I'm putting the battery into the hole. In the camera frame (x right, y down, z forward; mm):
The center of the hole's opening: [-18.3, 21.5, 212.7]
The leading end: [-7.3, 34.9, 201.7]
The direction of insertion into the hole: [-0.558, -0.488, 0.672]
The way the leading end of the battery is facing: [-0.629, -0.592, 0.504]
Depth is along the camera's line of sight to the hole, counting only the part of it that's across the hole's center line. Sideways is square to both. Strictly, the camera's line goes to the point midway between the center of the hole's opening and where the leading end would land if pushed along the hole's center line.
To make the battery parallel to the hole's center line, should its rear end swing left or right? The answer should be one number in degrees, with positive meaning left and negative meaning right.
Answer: 0
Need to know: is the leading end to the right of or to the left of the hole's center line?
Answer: left
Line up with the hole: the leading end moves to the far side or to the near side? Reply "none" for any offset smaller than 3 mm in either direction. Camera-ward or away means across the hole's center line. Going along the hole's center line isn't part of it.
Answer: near side
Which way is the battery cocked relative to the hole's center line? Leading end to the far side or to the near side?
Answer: near side
